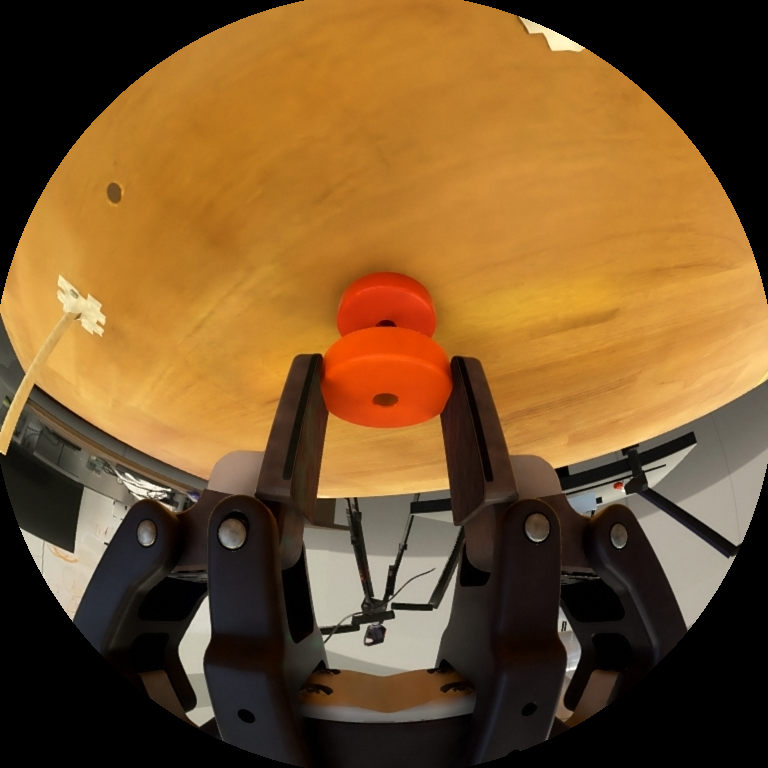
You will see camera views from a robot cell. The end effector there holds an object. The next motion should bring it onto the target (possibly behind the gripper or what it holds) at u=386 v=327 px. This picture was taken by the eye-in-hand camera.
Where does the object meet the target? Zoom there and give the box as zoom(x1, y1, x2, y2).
zoom(270, 220, 550, 500)
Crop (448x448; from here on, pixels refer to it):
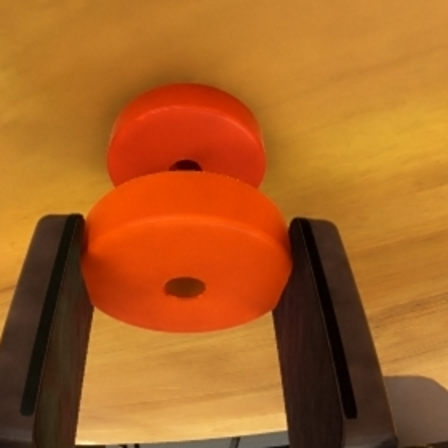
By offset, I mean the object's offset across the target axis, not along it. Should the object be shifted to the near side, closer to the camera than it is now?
No
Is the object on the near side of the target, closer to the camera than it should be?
Yes
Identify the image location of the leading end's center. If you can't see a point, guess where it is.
(185,242)
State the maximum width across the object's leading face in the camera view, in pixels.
205
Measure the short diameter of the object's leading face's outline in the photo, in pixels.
125
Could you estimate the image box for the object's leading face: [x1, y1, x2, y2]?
[83, 168, 287, 293]
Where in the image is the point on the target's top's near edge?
(188,106)
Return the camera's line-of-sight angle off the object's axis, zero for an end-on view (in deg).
53
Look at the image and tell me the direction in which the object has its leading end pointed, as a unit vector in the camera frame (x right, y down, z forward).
[0.01, -0.83, 0.56]
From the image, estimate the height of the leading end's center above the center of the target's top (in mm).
25
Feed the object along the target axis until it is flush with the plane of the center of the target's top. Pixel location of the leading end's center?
(188,149)
